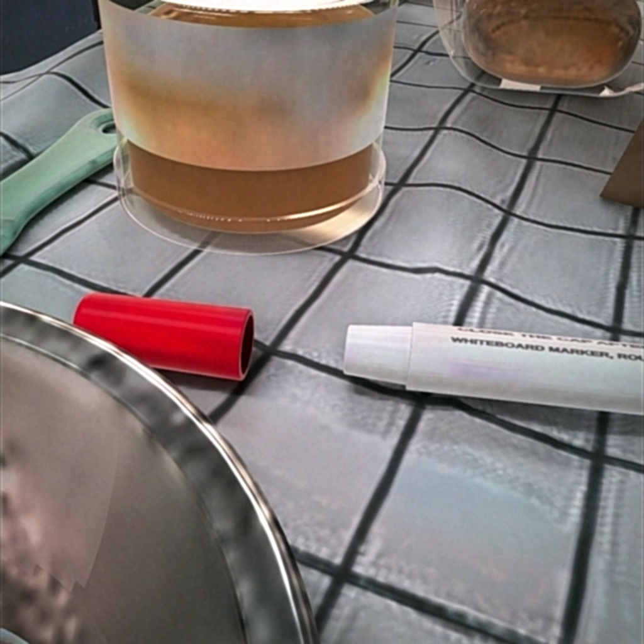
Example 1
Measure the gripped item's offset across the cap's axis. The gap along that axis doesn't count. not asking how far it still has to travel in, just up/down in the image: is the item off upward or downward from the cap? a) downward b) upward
b

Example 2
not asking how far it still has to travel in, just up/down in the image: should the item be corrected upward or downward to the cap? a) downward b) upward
a

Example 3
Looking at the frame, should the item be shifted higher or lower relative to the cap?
Lower

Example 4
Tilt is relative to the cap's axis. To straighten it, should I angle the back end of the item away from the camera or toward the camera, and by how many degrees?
Away from the camera, 2 degrees

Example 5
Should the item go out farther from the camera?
No

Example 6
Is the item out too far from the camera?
Yes
